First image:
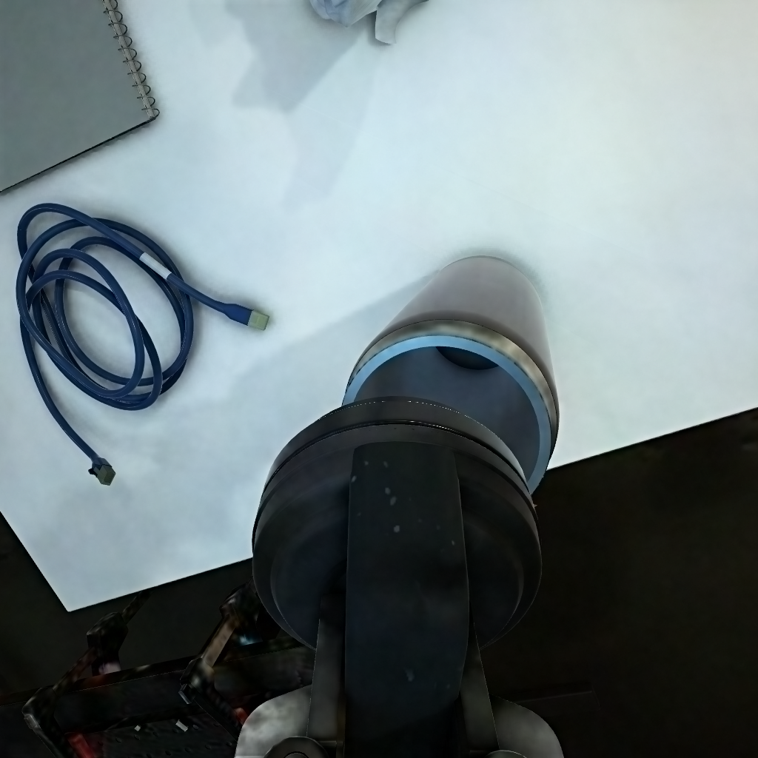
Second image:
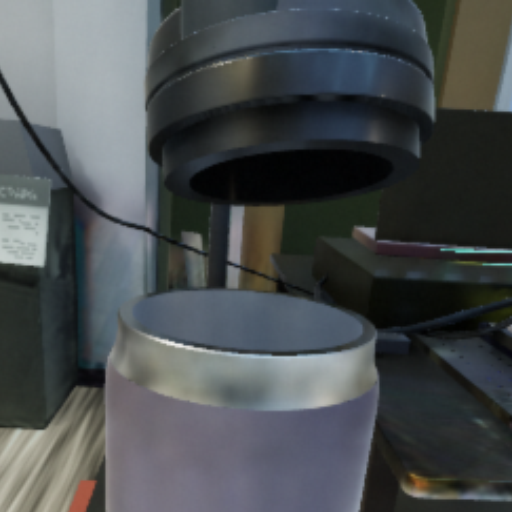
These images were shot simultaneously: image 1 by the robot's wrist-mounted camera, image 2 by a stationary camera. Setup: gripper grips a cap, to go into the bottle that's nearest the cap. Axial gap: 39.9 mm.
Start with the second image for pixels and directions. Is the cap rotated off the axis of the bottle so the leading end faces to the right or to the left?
Right
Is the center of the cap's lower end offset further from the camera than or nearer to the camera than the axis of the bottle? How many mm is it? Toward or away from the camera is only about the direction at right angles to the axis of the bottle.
Nearer, 2 mm
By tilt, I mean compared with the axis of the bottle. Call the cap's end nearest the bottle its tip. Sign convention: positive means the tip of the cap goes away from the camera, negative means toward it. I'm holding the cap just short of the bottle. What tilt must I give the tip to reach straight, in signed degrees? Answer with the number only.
14.7
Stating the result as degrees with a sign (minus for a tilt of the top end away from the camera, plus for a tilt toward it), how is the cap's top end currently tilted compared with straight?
-14.7°
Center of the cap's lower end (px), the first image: (395, 492)
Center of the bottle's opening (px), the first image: (440, 438)
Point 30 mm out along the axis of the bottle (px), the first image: (428, 477)
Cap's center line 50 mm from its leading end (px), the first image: (397, 641)
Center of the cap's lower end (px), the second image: (289, 180)
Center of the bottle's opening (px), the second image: (248, 314)
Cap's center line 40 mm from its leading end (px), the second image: (283, 28)
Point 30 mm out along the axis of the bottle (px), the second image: (256, 213)
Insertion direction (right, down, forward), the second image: [-0.08, 0.93, 0.35]
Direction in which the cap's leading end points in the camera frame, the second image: [0.05, 0.99, 0.10]
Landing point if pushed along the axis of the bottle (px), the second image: (275, 319)
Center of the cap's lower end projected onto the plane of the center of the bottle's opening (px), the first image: (417, 438)
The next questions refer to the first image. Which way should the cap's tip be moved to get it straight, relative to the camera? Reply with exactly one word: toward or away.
away
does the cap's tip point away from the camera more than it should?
no
